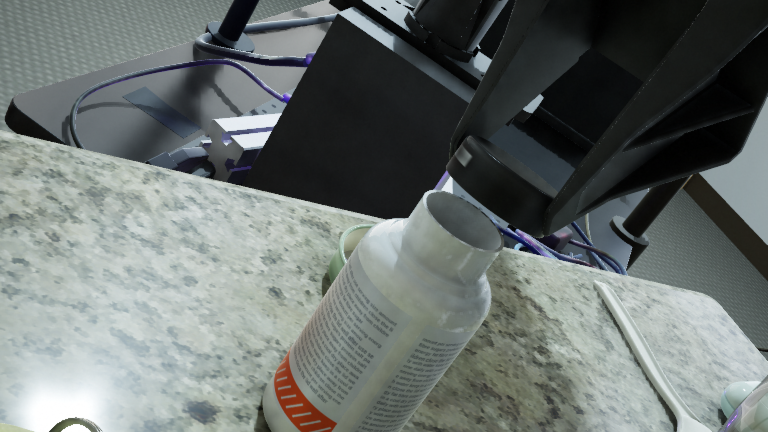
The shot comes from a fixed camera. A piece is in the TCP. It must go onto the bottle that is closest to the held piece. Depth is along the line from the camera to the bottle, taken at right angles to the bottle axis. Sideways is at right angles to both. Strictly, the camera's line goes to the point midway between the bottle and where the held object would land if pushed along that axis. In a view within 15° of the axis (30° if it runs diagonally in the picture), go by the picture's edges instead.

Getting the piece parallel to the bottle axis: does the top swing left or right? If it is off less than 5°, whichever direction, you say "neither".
neither

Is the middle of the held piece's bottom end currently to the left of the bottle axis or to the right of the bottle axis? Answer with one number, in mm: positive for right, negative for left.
4.6

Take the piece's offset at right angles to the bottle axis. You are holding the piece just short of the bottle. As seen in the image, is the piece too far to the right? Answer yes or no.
Yes
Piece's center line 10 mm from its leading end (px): (511, 178)
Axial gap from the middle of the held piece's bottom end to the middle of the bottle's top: 8.0 mm
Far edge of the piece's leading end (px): (498, 194)

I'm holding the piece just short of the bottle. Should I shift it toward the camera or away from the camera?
I should shift it toward the camera.

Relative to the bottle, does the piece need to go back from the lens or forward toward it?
Forward toward the lens, 8.8 mm.
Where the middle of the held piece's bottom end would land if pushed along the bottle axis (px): (481, 219)
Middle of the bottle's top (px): (464, 220)
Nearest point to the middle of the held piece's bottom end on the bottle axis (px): (476, 202)

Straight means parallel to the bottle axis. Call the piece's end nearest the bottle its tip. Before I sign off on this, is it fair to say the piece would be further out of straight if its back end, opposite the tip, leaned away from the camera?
Yes

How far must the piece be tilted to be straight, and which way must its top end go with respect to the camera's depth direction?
13.0 degrees, top end toward the camera
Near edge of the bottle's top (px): (452, 236)
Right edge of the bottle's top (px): (503, 248)
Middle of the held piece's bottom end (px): (493, 202)
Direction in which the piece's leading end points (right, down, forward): [-0.57, 0.79, 0.23]
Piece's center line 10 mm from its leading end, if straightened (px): (510, 179)
